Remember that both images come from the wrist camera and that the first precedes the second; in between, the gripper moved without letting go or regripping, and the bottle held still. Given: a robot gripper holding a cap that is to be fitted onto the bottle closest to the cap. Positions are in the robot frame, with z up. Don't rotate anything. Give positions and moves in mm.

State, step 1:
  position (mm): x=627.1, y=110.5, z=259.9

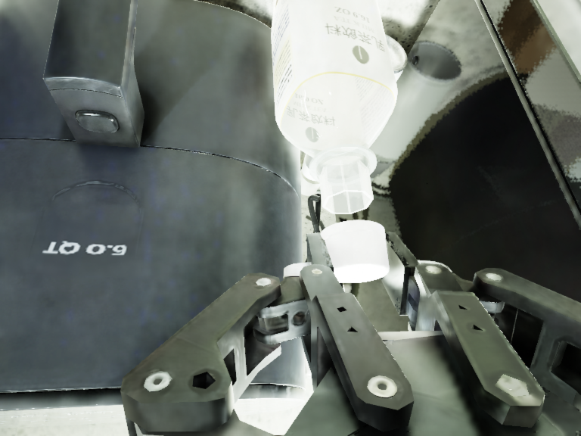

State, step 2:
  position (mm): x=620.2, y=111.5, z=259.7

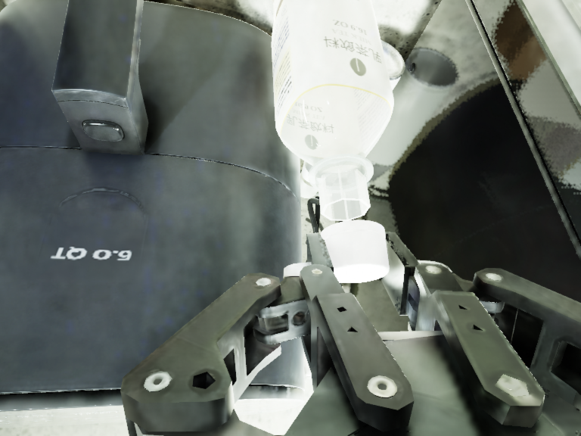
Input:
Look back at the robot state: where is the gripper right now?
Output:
x=620.2, y=111.5, z=259.7
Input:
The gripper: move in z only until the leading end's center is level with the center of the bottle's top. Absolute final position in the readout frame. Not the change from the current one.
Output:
x=620.2, y=111.5, z=246.1
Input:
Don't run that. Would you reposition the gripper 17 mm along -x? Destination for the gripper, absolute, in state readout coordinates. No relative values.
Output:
x=603.2, y=111.5, z=259.7
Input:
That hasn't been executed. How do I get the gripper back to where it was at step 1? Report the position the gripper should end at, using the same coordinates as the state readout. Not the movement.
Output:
x=627.1, y=110.5, z=259.9
